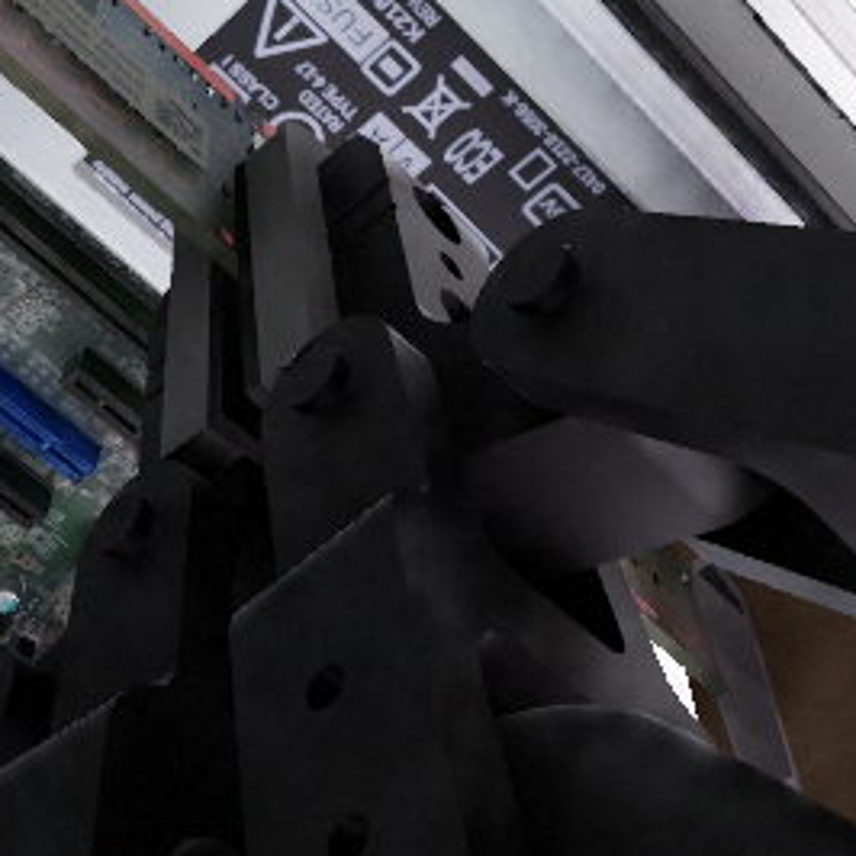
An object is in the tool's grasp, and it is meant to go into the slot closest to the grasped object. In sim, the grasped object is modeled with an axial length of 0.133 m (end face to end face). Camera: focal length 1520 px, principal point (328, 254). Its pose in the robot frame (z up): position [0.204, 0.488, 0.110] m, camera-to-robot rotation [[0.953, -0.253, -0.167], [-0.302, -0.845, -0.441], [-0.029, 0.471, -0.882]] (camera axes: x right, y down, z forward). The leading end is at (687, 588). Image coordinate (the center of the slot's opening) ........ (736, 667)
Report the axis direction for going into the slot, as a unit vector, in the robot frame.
[0.45, -0.89, 0.00]
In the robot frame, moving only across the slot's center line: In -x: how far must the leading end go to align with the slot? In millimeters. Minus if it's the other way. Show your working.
Move down in the image ≈ 2.7 mm, along [-0.83, -0.41, 0.38]
Move away from the camera ≈ -10.9 mm, along [-0.34, -0.17, -0.93]
x: 2.7 × -0.83 + -10.9 × -0.34 = 1.5 mm
=> -1.5
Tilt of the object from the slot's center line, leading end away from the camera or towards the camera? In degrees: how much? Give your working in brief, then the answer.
If it were straight, the object would be seen about 53° from end-on
It's seen about 47° from end-on
Its tail end leans 53 - 47 = 6° towards the camera, so its leading end points away from the camera
=> 6° away
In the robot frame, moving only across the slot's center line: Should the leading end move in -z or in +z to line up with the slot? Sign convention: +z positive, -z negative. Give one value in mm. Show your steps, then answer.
Move down in the image ≈ 2.7 mm, along [-0.83, -0.41, 0.38]
Move away from the camera ≈ -10.9 mm, along [-0.34, -0.17, -0.93]
z: 2.7 × 0.38 + -10.9 × -0.93 = 11.2 mm
=> 11.2
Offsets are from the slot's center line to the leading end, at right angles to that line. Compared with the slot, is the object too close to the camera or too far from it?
Too far
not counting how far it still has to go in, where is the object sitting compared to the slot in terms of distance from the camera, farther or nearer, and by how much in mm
farther, 10.9 mm
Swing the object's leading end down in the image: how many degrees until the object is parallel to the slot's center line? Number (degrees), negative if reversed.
0
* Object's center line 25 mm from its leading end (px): (552, 466)
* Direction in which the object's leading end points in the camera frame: [0.67, 0.61, 0.42]
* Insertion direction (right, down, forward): [0.70, 0.64, 0.32]
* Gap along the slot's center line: 3.1 mm
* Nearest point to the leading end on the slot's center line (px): (718, 650)
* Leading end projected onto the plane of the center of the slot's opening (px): (704, 604)
